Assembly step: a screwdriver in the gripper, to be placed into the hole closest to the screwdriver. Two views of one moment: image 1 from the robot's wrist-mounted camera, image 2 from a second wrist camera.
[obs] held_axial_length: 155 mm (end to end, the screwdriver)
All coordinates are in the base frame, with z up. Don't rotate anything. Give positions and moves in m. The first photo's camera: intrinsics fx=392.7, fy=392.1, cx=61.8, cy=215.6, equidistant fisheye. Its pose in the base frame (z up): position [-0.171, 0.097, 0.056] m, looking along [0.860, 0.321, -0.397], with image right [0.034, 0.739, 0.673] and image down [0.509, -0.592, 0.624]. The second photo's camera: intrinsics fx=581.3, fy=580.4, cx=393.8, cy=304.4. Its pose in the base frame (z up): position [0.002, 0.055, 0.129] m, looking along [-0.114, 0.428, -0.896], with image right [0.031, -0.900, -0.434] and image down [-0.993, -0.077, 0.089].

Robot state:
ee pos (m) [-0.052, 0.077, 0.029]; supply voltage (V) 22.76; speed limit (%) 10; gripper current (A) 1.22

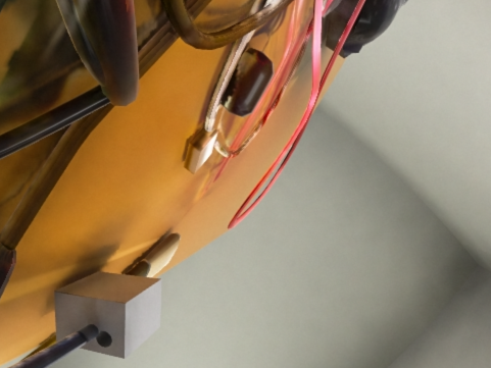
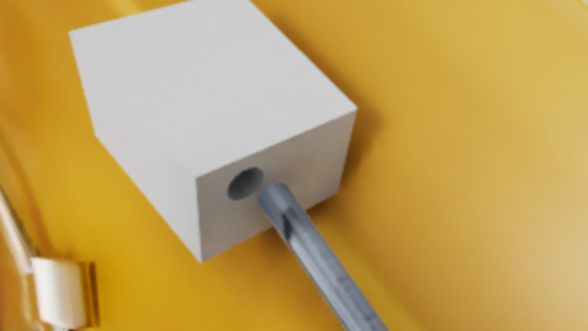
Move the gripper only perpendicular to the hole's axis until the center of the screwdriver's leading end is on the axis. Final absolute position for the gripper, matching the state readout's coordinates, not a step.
[-0.052, 0.077, 0.036]
